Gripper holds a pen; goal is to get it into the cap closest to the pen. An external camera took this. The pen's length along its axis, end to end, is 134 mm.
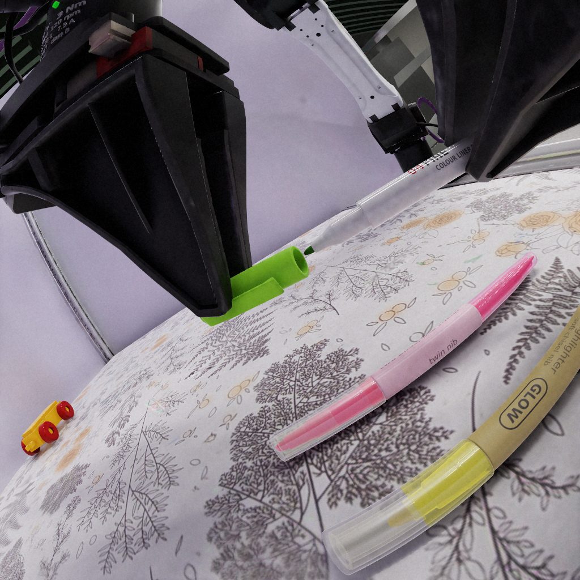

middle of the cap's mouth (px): [300, 261]
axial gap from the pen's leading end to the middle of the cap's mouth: 0.6 mm
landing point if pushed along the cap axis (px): [302, 255]

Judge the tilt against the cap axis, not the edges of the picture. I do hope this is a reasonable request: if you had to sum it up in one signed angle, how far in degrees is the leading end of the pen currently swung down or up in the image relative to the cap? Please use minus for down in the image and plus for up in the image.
-6°

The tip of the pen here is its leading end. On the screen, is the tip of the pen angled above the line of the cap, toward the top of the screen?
No
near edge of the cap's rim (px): [296, 263]
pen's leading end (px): [304, 254]

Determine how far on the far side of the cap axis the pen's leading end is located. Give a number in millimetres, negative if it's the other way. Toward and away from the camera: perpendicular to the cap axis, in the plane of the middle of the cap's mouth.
5.1

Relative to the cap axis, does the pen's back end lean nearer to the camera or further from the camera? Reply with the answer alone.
further

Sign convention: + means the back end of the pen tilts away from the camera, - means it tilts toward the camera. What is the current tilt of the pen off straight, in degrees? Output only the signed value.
+9
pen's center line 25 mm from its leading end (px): [368, 213]
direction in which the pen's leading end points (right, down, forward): [-0.83, 0.51, 0.23]
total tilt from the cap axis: 11 degrees
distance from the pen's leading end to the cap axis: 5.3 mm
